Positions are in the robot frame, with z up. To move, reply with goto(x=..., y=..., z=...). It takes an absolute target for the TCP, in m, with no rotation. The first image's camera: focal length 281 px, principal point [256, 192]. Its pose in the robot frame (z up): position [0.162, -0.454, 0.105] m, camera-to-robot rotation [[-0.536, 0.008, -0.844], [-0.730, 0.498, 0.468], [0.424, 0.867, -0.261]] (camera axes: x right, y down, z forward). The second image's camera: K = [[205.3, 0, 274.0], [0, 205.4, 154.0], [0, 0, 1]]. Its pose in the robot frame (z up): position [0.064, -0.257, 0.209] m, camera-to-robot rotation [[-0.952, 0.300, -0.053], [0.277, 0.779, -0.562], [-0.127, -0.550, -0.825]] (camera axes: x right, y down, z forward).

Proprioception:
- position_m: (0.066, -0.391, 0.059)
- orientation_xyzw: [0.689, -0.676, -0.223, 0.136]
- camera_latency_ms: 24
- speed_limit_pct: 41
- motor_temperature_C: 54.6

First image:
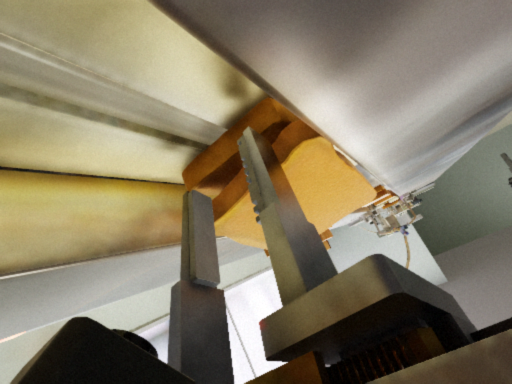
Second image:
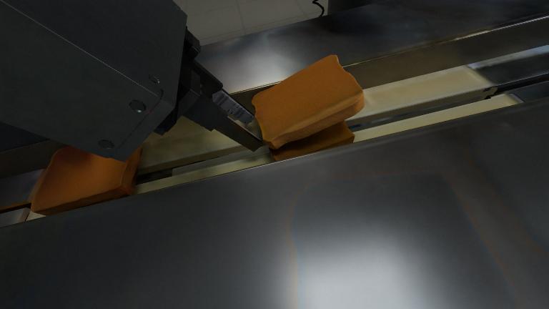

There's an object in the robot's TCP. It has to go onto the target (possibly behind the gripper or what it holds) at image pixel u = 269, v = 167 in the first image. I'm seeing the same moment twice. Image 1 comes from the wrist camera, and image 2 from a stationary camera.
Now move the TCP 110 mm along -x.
goto(x=-0.044, y=-0.391, z=0.059)
